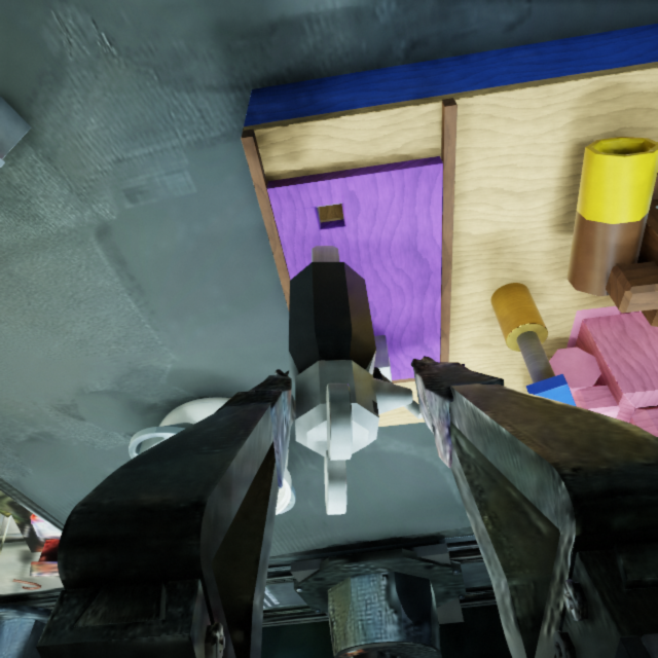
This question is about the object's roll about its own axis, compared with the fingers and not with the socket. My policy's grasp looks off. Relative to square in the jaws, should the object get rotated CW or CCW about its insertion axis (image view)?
CCW

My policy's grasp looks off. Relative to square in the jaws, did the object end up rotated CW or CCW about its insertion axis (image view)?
CW

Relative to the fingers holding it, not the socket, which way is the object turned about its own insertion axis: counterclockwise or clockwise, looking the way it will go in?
Clockwise

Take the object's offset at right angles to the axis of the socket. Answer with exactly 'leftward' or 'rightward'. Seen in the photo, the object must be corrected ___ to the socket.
rightward

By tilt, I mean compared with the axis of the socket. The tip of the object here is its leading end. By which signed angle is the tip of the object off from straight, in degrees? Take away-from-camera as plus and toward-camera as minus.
+2°

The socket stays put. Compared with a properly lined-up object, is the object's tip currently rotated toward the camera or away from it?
The tip is rotated 2° away from the camera.

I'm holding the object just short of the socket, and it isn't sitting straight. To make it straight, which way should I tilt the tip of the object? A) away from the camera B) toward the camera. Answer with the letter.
B

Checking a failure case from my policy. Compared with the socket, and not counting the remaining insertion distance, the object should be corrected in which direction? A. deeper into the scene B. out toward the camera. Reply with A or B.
A

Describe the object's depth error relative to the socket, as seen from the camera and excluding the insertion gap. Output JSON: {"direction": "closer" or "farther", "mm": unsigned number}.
{"direction": "closer", "mm": 4.8}

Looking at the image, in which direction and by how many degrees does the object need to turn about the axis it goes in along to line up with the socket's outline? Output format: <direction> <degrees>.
counterclockwise 10

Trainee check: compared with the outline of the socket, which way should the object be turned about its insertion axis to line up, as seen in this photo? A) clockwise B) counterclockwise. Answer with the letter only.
B
